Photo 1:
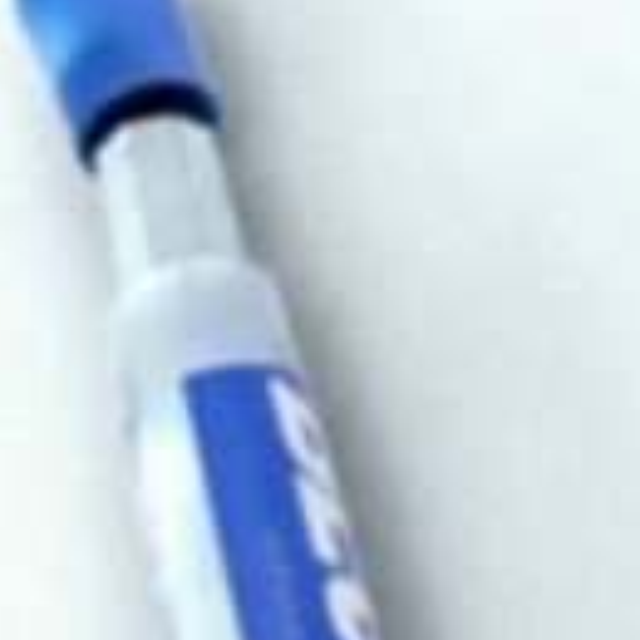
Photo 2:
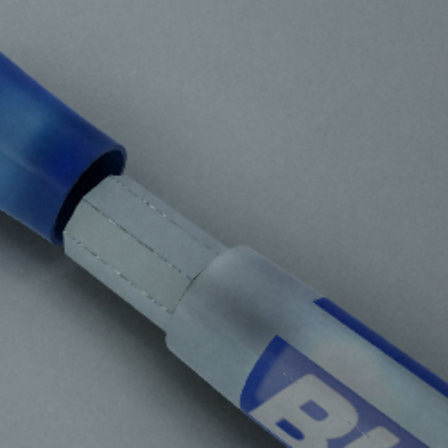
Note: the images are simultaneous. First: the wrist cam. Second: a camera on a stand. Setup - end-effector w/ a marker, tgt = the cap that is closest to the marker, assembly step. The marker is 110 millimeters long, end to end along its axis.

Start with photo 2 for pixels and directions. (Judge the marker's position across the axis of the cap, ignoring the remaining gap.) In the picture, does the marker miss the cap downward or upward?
It misses downward in the picture.

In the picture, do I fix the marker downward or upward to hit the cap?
Fix it upward in the picture.

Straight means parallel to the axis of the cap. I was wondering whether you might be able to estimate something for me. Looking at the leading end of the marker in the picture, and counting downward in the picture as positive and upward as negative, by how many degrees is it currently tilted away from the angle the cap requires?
-2°

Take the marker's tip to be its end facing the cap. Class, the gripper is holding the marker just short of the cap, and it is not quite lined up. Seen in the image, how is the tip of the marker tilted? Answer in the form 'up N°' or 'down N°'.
up 2°

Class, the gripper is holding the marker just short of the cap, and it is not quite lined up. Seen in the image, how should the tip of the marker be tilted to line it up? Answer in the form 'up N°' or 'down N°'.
down 2°

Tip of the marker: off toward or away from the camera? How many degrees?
Away, 6°

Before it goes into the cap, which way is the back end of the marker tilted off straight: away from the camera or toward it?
The back end is tilted 6° toward the camera.
